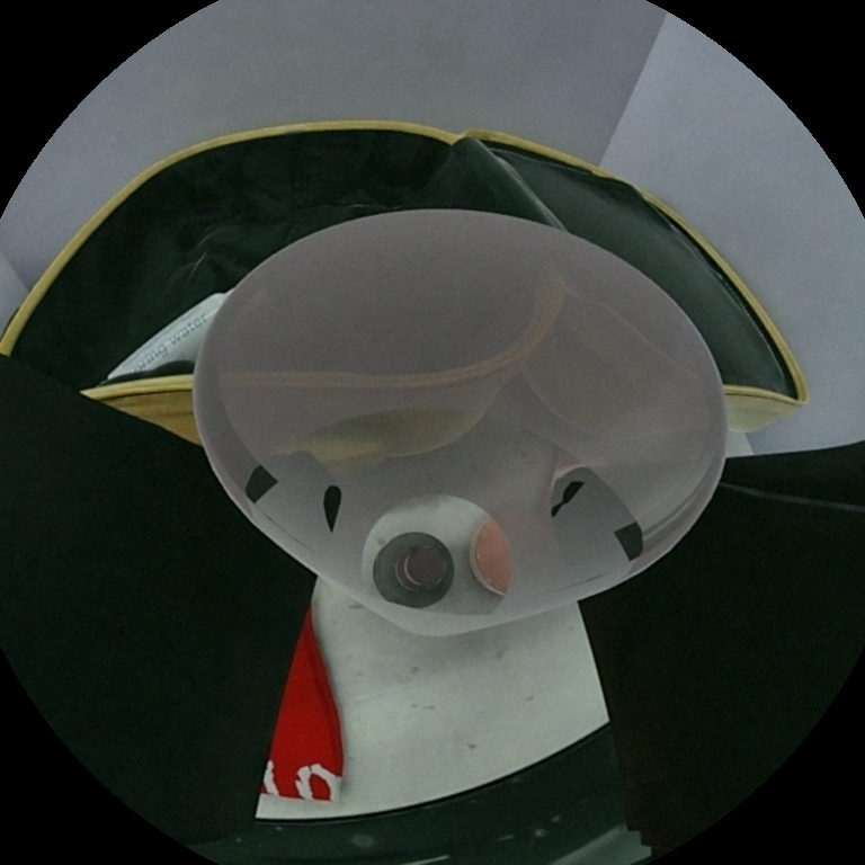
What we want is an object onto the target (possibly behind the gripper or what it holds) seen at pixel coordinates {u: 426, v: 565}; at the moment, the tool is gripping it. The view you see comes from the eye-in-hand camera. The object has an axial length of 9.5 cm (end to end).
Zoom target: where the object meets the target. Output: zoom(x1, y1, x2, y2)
zoom(350, 410, 590, 650)
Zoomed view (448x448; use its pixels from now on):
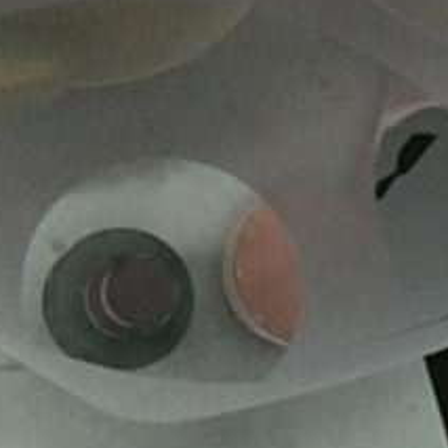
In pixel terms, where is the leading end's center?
[162, 283]
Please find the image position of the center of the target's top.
[143, 290]
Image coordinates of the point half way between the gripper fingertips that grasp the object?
[181, 91]
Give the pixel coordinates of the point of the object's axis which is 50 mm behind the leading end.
[180, 170]
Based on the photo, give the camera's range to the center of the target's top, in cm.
13.7 cm
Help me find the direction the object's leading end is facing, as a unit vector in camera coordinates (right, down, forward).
[-0.02, 0.58, 0.81]
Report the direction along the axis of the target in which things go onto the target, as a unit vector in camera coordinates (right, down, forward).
[-0.15, 0.44, 0.89]
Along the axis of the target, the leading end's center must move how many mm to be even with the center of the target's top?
Can't tell exactly when looking along the axis: probably 13 to 28 mm. A look from the side would settle it.
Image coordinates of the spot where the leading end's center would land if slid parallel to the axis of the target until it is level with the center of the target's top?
[143, 291]
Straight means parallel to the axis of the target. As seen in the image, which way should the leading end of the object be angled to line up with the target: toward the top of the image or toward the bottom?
top
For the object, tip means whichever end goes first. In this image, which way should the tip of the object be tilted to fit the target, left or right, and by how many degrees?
Left, 7 degrees
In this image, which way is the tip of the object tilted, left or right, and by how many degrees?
Right, 7 degrees
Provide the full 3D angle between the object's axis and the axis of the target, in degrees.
12 degrees
